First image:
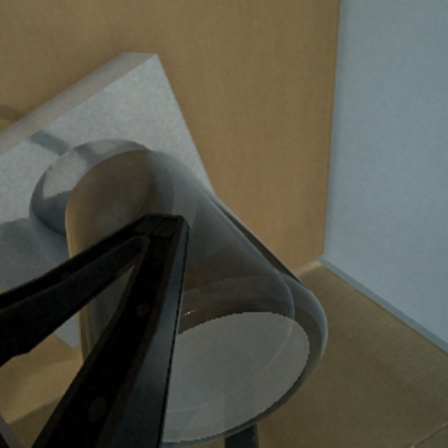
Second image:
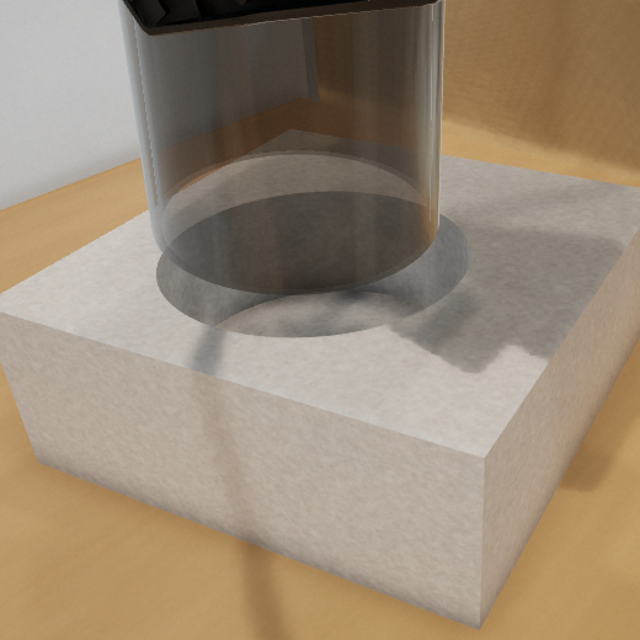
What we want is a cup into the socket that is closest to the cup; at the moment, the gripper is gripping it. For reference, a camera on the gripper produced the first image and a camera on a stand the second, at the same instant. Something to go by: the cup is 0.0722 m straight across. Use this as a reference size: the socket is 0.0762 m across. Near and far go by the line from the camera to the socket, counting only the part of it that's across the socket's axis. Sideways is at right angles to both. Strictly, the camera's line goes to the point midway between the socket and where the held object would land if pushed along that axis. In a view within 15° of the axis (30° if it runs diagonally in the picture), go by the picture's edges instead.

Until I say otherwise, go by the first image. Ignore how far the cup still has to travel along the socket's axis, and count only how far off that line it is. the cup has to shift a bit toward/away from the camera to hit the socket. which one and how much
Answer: toward, 9.6 mm

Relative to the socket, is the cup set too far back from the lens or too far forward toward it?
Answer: Too far back from the lens, 9.6 mm.

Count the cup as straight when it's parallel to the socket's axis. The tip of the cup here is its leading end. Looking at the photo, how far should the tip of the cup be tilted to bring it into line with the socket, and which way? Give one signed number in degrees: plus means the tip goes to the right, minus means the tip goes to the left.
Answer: -5°

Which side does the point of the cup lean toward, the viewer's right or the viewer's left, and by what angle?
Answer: The viewer's right, 5°

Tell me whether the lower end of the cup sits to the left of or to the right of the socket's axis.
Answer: Right
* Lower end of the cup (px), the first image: (135, 216)
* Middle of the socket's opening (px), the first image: (106, 211)
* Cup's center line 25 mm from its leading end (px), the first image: (149, 245)
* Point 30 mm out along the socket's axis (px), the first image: (125, 245)
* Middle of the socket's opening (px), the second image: (315, 254)
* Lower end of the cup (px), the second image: (298, 214)
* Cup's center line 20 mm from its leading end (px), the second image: (293, 140)
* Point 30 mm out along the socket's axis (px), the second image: (303, 134)
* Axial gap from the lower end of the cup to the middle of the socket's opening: 4.3 mm
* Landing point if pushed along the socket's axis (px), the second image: (299, 229)
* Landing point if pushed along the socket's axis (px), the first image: (132, 212)

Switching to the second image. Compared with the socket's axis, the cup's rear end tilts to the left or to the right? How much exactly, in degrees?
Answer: 3 degrees right

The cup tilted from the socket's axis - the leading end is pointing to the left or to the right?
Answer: Left
